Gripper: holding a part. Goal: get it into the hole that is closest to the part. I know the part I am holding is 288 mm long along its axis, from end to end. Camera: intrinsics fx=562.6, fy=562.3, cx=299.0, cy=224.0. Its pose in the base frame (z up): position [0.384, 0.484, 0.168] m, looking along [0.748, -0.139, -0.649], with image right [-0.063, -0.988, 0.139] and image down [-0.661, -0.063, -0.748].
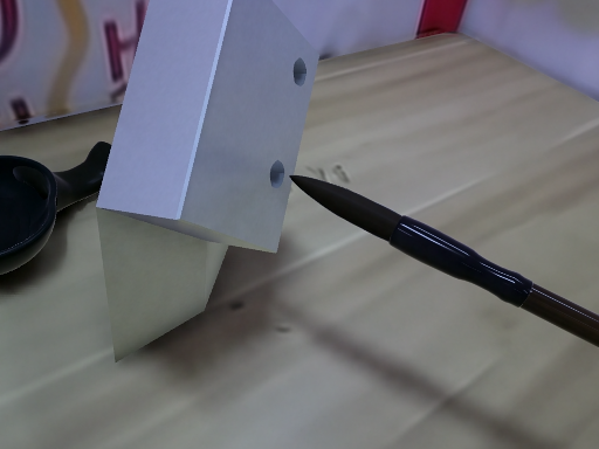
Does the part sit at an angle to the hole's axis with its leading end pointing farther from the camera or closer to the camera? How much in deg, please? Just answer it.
Closer, 12 degrees

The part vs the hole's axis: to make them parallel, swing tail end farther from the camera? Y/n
No
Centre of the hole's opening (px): (277, 174)
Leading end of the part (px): (289, 175)
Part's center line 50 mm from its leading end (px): (443, 253)

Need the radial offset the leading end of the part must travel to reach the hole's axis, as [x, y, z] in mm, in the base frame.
[0.3, -0.3, -0.2]

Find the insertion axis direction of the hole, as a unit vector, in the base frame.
[0.49, 0.81, -0.33]
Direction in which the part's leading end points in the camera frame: [-0.86, -0.45, 0.23]

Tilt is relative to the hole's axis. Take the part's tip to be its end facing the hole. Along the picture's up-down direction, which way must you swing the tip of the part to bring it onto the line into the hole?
Downward
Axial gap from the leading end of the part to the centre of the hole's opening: 4.6 mm
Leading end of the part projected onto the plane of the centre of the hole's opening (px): (276, 174)
